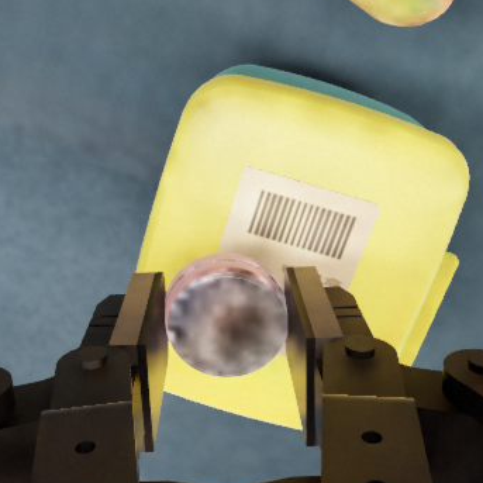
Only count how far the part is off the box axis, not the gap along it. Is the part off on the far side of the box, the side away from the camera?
Yes
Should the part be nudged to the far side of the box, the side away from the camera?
No
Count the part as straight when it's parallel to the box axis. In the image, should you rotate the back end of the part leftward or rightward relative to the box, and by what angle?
Leftward, 4°
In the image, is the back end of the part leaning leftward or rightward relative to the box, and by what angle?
Rightward, 4°
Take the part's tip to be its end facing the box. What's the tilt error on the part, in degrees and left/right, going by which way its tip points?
4° left
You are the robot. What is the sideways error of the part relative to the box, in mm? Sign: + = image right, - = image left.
-14 mm
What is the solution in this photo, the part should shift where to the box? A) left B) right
B
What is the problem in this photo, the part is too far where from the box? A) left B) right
A
